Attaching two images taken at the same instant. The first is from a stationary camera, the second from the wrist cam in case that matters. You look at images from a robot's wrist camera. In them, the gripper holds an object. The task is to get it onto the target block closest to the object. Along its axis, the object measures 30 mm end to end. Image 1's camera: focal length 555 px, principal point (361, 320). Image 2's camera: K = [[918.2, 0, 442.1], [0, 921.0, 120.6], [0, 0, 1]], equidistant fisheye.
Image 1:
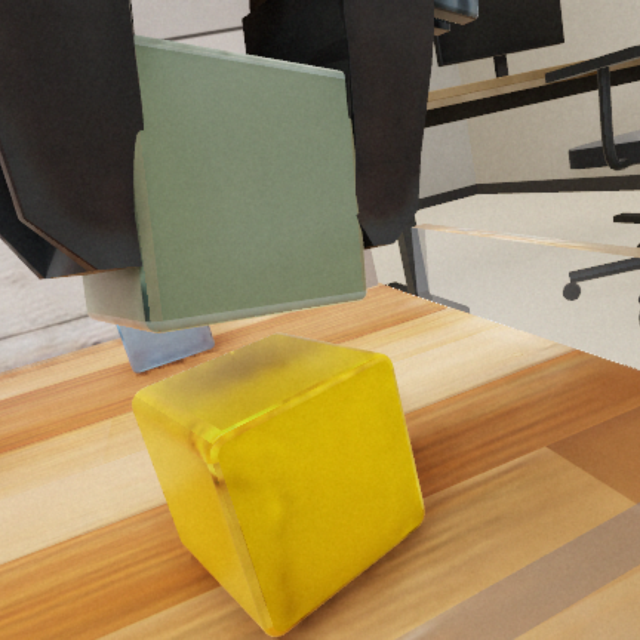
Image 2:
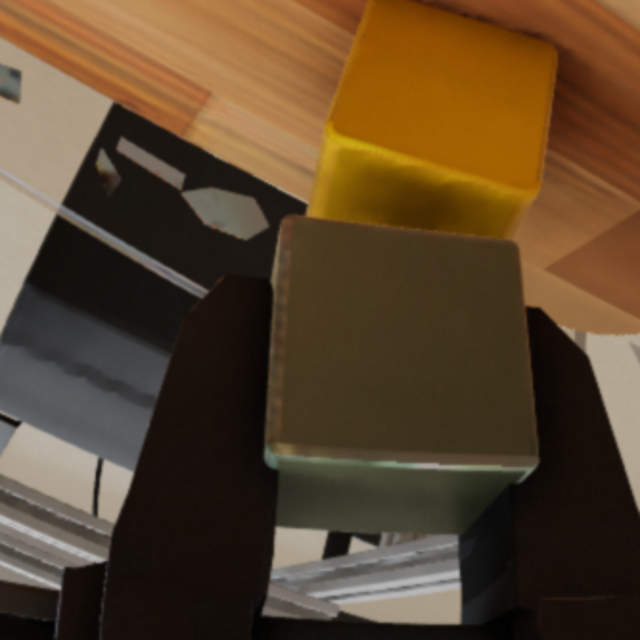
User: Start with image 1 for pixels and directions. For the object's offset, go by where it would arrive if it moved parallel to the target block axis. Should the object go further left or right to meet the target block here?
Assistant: right
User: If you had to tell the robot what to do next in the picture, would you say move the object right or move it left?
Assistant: I'd say move it right.
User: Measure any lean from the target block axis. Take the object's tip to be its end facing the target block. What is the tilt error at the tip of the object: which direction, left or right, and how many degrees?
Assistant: Left, 10°
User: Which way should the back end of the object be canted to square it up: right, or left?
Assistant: It should be canted left.
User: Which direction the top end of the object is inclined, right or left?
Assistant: It is inclined to the right.
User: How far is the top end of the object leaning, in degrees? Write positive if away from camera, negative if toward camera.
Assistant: +7°
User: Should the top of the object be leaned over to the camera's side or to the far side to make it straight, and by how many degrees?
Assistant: To the camera's side, 7 degrees.
